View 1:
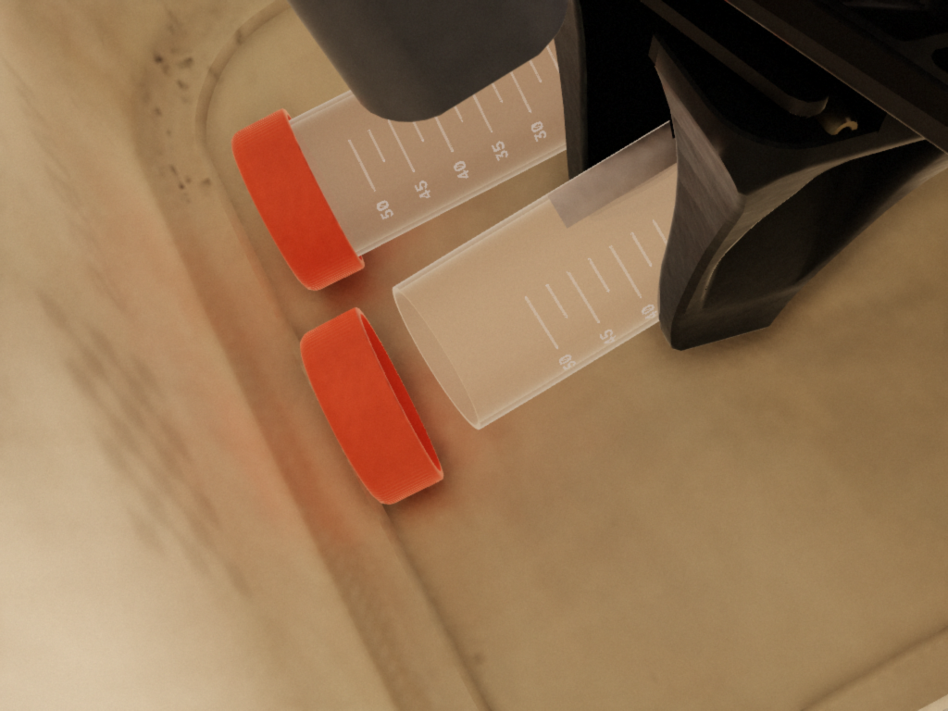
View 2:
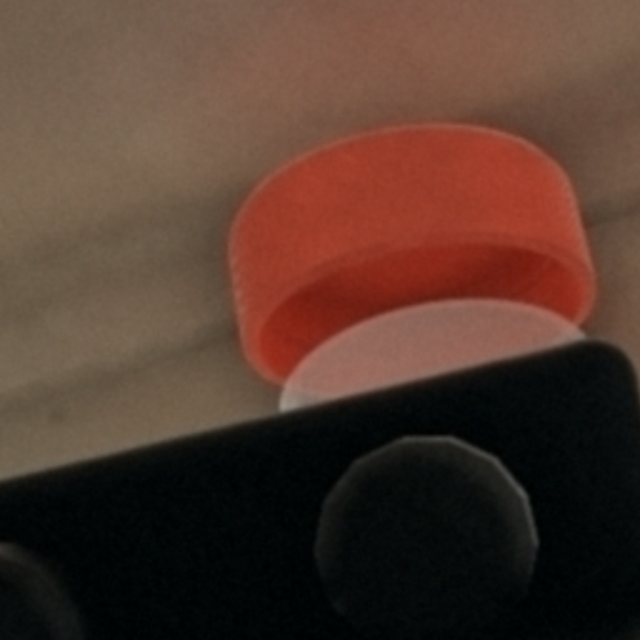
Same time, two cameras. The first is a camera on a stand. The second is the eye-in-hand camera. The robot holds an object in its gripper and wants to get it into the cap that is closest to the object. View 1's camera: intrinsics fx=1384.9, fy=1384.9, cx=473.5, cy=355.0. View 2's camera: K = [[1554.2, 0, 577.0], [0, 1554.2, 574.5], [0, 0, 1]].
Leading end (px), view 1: (437, 358)
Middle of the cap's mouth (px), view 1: (400, 392)
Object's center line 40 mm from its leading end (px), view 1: (629, 241)
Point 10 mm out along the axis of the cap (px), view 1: (450, 367)
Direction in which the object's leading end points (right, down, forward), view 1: [-0.85, 0.51, 0.11]
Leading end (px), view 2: (439, 391)
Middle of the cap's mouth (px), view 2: (422, 326)
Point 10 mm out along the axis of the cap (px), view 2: (441, 419)
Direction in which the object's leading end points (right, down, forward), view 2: [-0.21, -0.90, 0.38]
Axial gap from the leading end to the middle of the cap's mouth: 8.8 mm
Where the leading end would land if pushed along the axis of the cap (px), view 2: (423, 308)
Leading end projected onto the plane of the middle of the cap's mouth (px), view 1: (393, 380)
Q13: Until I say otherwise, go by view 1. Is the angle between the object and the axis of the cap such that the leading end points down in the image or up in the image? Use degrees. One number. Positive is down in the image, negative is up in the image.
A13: 4
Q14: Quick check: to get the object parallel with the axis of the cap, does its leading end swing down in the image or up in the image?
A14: Up
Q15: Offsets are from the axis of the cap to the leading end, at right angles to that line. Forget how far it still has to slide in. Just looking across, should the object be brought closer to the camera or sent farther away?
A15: farther away
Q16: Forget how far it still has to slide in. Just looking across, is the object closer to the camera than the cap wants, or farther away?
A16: closer
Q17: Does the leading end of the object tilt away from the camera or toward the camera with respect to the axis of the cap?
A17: Away
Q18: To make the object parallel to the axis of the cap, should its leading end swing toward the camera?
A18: Yes
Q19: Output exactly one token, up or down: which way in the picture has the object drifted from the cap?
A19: up
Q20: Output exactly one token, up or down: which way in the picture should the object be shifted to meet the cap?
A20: down
